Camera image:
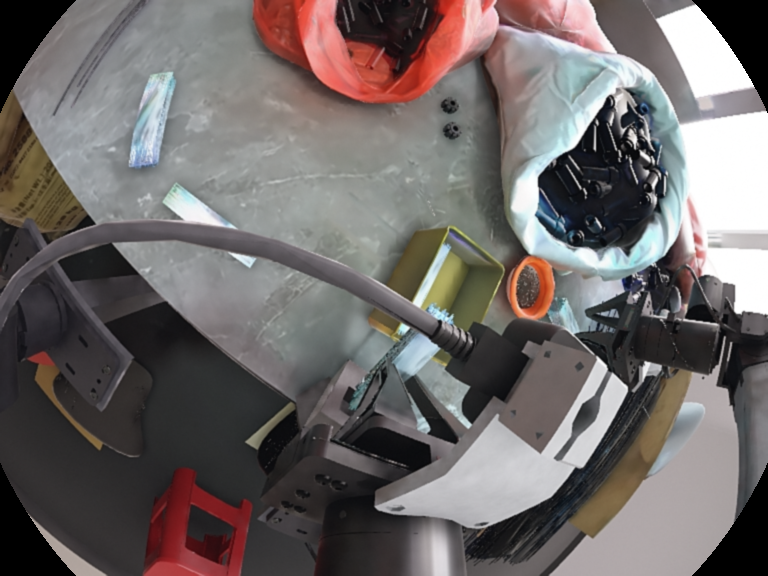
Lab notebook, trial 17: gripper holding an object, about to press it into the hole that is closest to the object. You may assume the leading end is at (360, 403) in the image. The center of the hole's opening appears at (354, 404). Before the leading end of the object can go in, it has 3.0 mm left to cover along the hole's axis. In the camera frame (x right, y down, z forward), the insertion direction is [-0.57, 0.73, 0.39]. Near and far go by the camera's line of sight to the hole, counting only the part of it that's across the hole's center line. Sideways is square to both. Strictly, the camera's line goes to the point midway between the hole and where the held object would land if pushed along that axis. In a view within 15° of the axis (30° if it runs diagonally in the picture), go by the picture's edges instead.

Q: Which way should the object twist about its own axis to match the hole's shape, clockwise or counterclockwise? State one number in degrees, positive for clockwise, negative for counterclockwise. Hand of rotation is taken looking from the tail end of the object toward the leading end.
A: +2

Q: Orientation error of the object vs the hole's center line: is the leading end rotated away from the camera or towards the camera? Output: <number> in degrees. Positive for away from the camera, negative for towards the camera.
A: +1

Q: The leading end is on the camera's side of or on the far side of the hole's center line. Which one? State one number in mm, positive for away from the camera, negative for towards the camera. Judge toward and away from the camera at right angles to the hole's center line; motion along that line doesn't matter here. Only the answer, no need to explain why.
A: +2.2

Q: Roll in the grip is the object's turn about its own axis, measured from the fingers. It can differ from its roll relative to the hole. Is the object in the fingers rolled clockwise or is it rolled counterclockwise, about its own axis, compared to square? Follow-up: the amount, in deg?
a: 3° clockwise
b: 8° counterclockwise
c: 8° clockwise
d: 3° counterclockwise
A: c

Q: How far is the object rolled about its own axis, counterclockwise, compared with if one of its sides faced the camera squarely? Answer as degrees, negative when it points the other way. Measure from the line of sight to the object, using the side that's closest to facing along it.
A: +18
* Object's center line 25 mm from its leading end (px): (377, 385)
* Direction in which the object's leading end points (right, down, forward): [-0.55, 0.73, 0.41]
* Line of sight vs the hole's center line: 46°
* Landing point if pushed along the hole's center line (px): (358, 405)
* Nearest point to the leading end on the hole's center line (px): (356, 402)
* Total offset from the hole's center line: 3.3 mm
